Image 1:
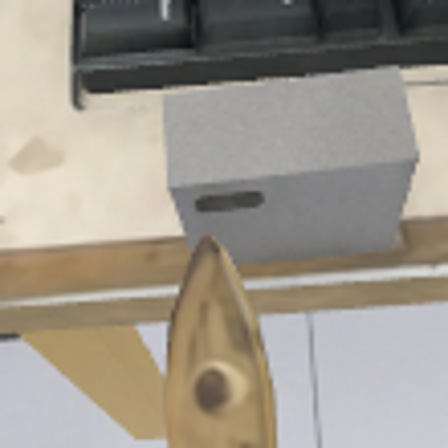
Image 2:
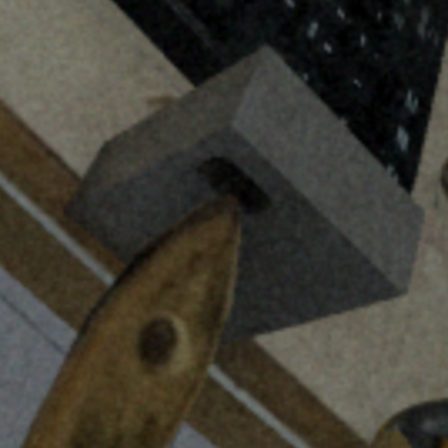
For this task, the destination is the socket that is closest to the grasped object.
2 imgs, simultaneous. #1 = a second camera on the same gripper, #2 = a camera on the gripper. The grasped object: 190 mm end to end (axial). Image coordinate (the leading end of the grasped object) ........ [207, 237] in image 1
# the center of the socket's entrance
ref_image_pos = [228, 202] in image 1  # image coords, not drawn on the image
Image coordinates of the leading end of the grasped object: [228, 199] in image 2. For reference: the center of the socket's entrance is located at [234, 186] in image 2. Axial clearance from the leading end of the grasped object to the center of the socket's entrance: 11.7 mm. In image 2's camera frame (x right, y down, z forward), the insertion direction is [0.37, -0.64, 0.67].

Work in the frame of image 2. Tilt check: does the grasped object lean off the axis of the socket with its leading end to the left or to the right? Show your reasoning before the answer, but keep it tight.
Leading end at [228, 199]
30 mm back along its center line: [159, 333]
If it were straight, that would be at [169, 332]
The difference has a component of 8.5 px to the left
At about 6.14 px/mm, that's 8.5 / 6.14 = 1.4 mm
Its tail end leans asin(1.4 / 30) = 3° that way, so its leading end points to the right
So: Right

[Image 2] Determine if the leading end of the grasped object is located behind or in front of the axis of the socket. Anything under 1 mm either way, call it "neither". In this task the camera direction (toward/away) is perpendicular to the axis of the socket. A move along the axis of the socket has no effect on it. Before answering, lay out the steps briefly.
Image 2: leading end at [228, 199], socket at [234, 186]
Image 1: leading end at [207, 237], socket at [228, 202]
Let g be the gap along the axis, d the offset away from image 2's camera, and s the offset to the right in image 2
s ≈ 0.0 mm
In image 2 it looks 2.6 mm out along the axis: 0.77 g + 0.63 d = 2.6
In image 1 it looks -5.4 mm across the axis (right is positive): 0.53 d + 0.85 s = -5.4
Solving: g = 11.7 mm, d = -10.2 mm
So: In front
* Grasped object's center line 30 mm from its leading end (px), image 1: [218, 375]
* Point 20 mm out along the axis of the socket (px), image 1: [237, 282]
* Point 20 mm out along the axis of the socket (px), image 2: [200, 262]
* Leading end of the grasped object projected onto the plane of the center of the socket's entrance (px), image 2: [247, 155]
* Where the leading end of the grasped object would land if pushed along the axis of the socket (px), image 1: [203, 189]

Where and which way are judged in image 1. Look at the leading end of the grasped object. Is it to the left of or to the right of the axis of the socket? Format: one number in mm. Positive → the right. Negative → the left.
-5.6

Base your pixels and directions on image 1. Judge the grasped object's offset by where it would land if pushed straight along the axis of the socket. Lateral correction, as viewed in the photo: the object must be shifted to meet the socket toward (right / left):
Right

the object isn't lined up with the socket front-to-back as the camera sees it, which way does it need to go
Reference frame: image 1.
back, away from the camera

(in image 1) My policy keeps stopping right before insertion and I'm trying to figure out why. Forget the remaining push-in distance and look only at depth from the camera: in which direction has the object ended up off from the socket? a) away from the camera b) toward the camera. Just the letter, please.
b
